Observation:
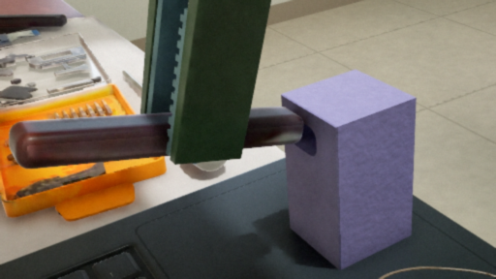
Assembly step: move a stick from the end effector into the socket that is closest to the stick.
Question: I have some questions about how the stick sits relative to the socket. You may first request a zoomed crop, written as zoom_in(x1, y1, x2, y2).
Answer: zoom_in(250, 80, 360, 190)
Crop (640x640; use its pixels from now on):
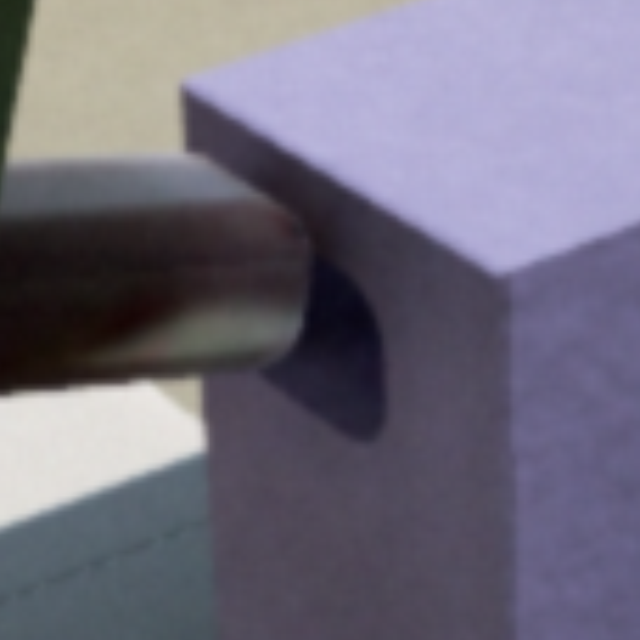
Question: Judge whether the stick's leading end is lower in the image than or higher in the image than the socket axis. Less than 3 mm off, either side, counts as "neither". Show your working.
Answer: Leading end at [260, 256], socket at [306, 329]
Gap along the axis ≈ 2.0 mm
Pushed straight in, it lands at [287, 246]
Its miss has a component of 83.8 px up in the image
Scale that way ≈ 16.03 px/mm
Offset = 83.8 / 16.03 = 5.2 mm
Final answer: higher
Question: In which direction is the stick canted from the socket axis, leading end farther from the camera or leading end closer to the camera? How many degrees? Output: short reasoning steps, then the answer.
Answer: If it were straight, the stick would be seen about 62° from end-on
It's seen about 55° from end-on
Its back end leans 62 - 55 = 7° closer to the camera, so its leading end points farther from the camera
Final answer: 7 deg farther
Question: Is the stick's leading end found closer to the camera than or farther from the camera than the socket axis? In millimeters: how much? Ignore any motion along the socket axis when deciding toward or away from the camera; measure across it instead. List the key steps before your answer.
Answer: Leading end at [260, 256], socket at [306, 329]
Gap along the axis ≈ 2.0 mm
Pushed straight in, it lands at [287, 246]
Its miss has a component of 10.3 px closer to the camera
Scale that way ≈ 7.66 px/mm
Offset = 10.3 / 7.66 = 1.3 mm
Final answer: 1.3 mm closer
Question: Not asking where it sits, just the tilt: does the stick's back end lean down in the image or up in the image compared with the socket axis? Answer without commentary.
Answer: up
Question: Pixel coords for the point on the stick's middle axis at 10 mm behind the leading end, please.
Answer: [126, 266]
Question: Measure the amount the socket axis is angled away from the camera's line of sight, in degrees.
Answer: 61
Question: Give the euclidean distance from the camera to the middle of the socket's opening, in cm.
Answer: 24.6 cm
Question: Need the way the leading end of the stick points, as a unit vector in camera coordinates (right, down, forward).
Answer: [0.85, -0.07, 0.52]
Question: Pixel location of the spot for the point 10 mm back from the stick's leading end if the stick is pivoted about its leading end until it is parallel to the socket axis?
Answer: [124, 305]
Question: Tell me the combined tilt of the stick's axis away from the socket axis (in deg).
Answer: 15
